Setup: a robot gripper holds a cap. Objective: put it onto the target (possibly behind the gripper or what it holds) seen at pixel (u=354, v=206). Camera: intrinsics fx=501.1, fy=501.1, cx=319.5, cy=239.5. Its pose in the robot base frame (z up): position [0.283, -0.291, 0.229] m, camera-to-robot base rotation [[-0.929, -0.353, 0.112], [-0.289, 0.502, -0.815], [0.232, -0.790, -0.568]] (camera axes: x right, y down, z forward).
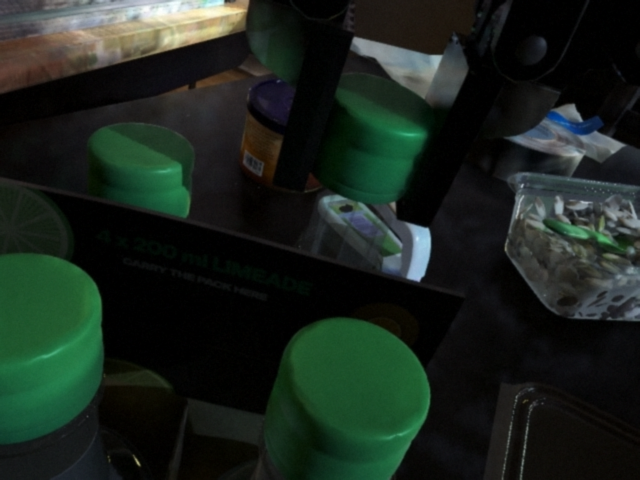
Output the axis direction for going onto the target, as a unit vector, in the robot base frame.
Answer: [0.00, 0.00, -1.00]
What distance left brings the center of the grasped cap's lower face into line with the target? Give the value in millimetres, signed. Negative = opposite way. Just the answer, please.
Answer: -2
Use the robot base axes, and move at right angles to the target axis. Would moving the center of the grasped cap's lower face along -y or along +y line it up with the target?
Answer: -y
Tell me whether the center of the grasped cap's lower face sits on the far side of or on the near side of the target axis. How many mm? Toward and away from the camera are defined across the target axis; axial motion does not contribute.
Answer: 6 mm to the near side
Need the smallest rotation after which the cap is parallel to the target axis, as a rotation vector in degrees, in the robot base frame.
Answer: [5, 4, 0]
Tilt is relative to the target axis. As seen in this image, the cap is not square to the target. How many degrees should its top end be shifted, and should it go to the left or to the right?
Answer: 4 degrees, to the left
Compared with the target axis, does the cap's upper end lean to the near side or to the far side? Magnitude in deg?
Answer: 5° to the near side
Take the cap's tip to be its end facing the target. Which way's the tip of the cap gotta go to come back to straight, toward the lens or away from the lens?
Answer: Toward
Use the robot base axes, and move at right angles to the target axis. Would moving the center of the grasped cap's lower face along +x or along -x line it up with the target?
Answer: -x
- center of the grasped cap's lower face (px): (356, 170)
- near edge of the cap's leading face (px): (346, 199)
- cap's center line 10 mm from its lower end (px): (370, 134)
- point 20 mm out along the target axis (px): (377, 136)
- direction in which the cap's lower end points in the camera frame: [-0.27, 0.72, 0.64]
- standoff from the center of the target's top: 13 mm
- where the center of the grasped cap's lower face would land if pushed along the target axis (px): (342, 214)
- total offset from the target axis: 6 mm
